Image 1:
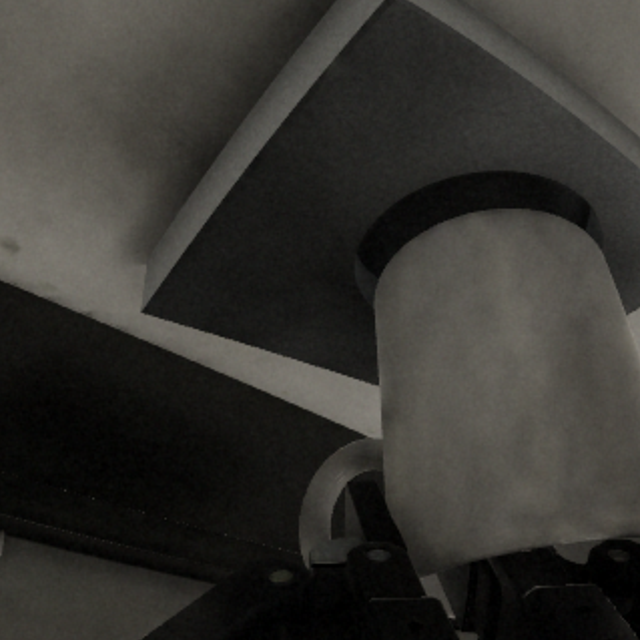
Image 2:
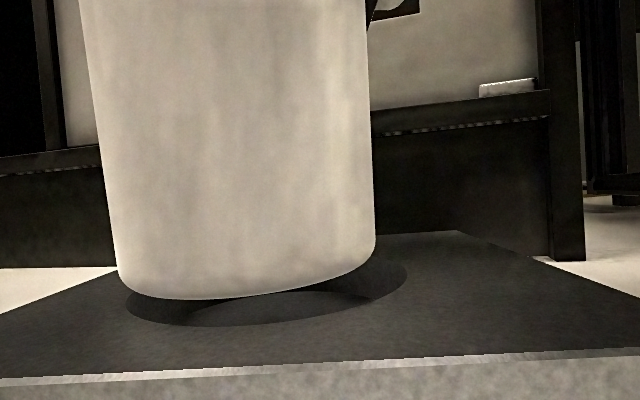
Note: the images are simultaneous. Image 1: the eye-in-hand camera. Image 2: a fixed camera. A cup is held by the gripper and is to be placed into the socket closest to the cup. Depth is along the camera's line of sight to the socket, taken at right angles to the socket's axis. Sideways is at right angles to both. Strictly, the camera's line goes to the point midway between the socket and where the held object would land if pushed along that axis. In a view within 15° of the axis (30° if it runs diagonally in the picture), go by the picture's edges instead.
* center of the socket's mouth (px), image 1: [481, 263]
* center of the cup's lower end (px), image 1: [489, 280]
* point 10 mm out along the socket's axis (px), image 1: [487, 293]
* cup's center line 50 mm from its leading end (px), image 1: [523, 451]
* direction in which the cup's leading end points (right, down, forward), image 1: [-0.03, -0.91, 0.41]
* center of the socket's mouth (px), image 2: [272, 277]
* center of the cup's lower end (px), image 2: [255, 267]
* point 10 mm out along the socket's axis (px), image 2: [269, 238]
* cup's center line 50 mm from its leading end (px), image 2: [237, 76]
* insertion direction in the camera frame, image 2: [0.07, 1.00, 0.03]
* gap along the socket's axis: 2.2 mm
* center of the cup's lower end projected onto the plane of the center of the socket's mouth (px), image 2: [256, 276]
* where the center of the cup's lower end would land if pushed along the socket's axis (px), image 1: [487, 274]
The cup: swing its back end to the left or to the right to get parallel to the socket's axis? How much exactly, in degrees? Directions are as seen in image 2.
right, 1°
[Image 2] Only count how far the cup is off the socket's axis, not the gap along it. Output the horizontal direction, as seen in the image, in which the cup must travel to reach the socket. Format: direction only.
right
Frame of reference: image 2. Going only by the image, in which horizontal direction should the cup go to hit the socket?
Rightward
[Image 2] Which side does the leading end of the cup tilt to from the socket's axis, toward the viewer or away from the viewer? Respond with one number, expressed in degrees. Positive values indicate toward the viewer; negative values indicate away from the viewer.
0
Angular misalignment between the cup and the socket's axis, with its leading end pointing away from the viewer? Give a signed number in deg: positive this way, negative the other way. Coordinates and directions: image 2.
0
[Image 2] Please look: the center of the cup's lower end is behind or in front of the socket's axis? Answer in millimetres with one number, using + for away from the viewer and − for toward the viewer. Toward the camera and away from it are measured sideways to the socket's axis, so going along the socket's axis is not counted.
3.1
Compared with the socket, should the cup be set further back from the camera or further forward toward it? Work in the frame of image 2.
Further forward
